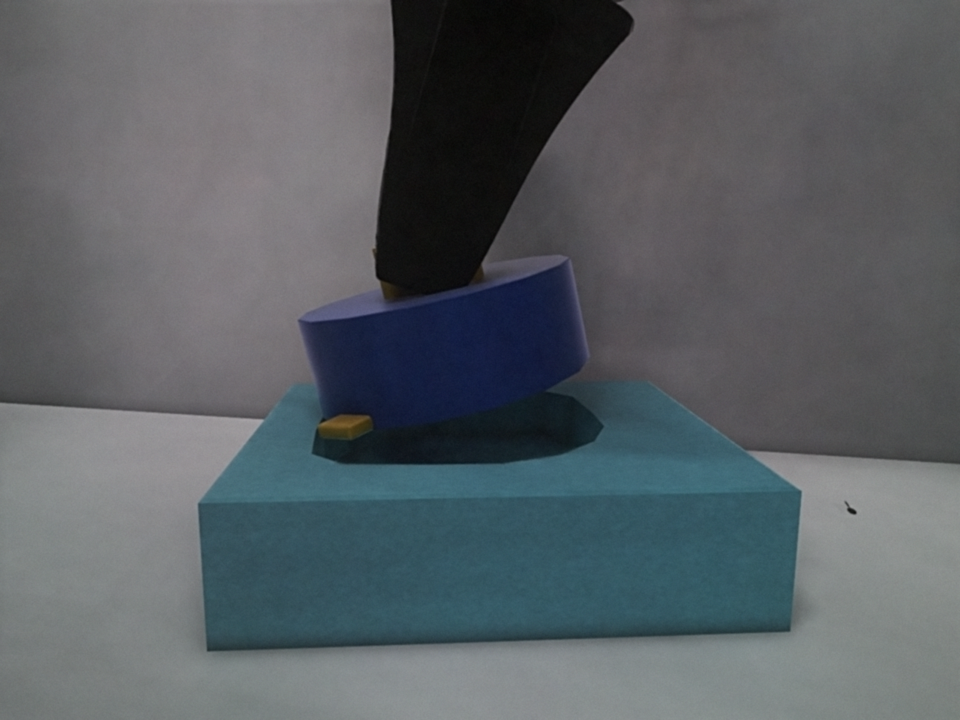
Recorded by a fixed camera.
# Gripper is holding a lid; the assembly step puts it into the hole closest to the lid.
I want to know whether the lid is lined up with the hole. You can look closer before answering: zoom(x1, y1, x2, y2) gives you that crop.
zoom(170, 80, 640, 550)
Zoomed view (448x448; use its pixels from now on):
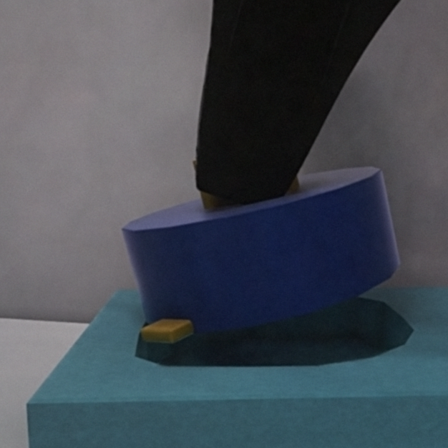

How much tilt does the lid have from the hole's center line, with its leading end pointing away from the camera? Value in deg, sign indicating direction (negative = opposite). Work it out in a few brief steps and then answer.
If it were straight, the lid would be seen about 78° from end-on
It's seen about 77° from end-on
Its top leans 78 - 77 = 1° closer to the camera, so its leading end points farther from the camera
So: 1

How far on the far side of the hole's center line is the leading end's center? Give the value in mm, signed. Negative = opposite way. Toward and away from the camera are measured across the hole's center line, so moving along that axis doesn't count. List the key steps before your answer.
Leading end at (273, 288), hole at (277, 325)
Gap along the axis ≈ 8.4 mm
Pushed straight in, it lands at (273, 317)
Its miss has a component of 7.5 px farther from the camera
Scale that way ≈ 0.91 px/mm
Offset = 7.5 / 0.91 = 8.2 mm
So: 8.2

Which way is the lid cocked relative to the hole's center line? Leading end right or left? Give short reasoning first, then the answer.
Leading end at (273, 288)
20 mm back along its center line: (257, 219)
If it were straight, that would be at (273, 217)
The difference has a component of 16.1 px left
At about 3.64 px/mm, that's 16.1 / 3.64 = 4.4 mm
Its top leans asin(4.4 / 20) = 13° that way, so its leading end points right
So: Right

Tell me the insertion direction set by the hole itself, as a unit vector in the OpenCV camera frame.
[-0.01, 0.98, 0.18]

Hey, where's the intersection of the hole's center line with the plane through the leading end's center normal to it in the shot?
(277, 294)
